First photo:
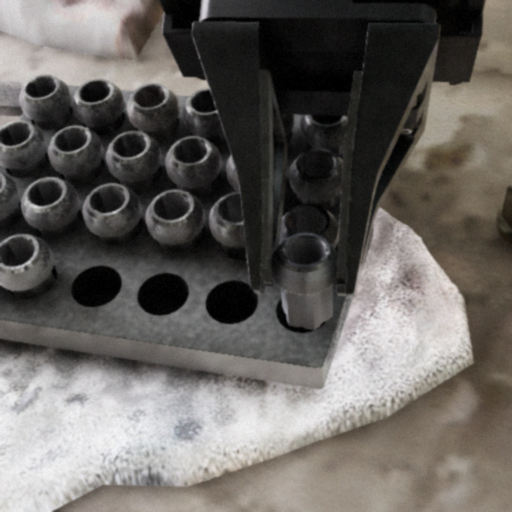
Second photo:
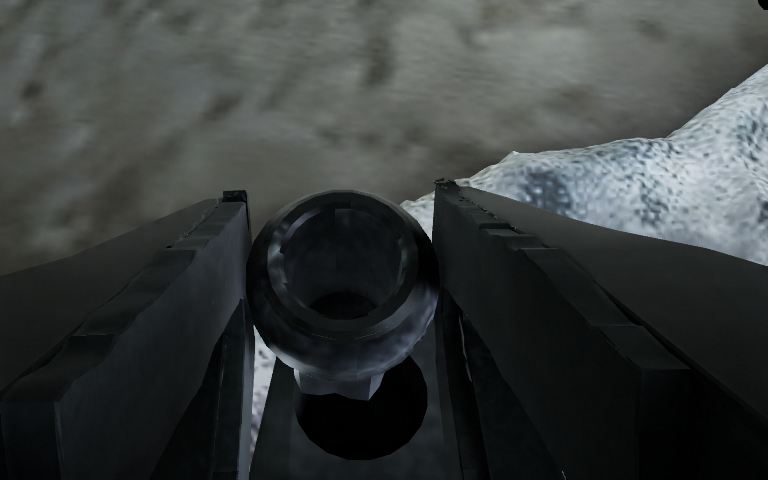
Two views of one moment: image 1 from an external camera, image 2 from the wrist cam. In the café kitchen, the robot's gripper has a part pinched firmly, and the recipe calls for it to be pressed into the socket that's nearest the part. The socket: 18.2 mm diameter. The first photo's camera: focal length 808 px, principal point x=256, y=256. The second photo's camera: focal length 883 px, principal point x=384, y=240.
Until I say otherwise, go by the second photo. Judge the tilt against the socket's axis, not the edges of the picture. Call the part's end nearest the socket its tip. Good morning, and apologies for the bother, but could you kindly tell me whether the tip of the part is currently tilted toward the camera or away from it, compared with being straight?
Away
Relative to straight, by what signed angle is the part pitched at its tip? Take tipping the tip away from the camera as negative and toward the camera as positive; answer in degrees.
-10.0°
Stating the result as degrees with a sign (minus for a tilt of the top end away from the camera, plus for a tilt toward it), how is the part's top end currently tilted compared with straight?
+10.0°
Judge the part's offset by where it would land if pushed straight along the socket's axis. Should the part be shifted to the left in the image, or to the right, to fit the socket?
It should be shifted to the right.
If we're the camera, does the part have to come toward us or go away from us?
toward us
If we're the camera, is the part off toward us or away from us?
away from us
